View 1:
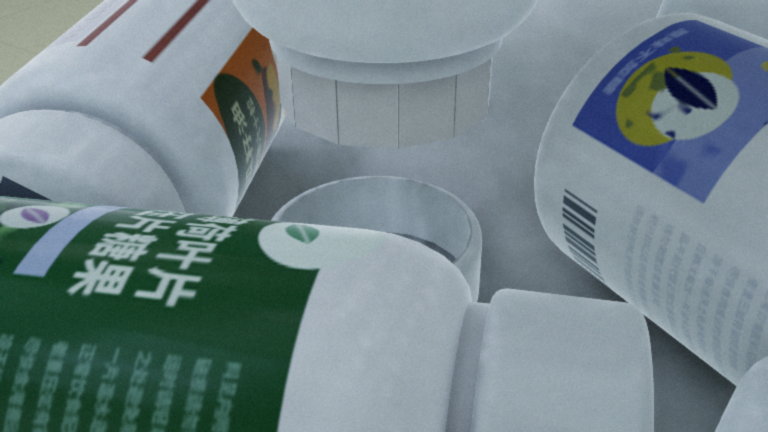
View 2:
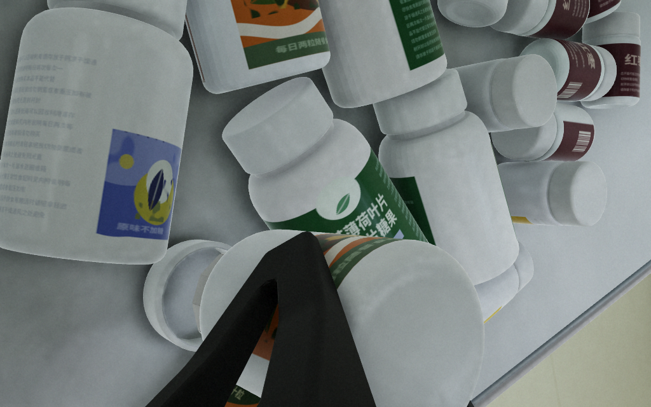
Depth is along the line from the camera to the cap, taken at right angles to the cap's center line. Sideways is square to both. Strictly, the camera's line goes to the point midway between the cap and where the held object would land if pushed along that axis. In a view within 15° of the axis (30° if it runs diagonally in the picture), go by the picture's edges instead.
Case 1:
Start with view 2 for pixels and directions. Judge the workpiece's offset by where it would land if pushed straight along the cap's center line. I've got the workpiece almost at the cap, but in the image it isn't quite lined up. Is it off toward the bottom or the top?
top

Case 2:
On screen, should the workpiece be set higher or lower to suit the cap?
lower

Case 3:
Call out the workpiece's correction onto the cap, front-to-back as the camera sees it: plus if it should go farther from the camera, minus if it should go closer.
+3 mm

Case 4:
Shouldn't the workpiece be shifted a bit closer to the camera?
No
